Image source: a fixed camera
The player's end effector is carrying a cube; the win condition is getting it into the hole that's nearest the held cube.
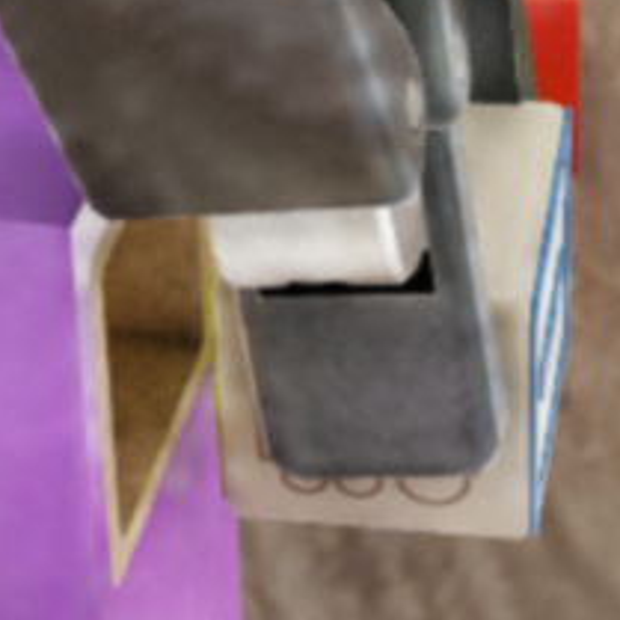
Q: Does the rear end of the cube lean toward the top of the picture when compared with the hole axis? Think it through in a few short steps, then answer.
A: Leading end at [238, 300]
30 mm back along its center line: [549, 325]
If it were straight, that would be at [545, 337]
The difference has a component of 12.6 px toward the top of the picture
At about 10.54 px/mm, that's 12.6 / 10.54 = 1.2 mm
Its rear end leans asin(1.2 / 30) = 2° that way, so its leading end points toward the bottom of the picture
Answer: yes
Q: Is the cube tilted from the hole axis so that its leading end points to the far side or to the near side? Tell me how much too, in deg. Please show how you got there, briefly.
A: If it were straight, the cube would be seen about 77° from end-on
It's seen about 81° from end-on
Its rear end leans 81 - 77 = 4° to the far side, so its leading end points to the near side
Answer: 4 degrees to the near side
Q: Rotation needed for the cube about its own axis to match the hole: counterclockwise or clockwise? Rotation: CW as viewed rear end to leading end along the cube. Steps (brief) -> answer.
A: Across its leading end, its midline runs from [230, 179] to [246, 415]
Matched to the hole, that would run from [233, 170] to [244, 424]
So it's rolled about 5° counterclockwise
Answer: clockwise
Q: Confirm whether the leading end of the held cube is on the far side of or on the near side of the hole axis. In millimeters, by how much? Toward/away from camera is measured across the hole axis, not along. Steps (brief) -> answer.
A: Leading end at [238, 300], hole at [155, 309]
Gap along the axis ≈ 3.5 mm
Pushed straight in, it lands at [203, 296]
Its miss has a component of 46.1 px to the far side
Scale that way ≈ 2.48 px/mm
Offset = 46.1 / 2.48 = 18.6 mm
Answer: 18.6 mm to the far side
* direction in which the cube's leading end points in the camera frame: [-0.98, -0.08, 0.20]
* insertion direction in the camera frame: [-0.96, -0.12, 0.26]
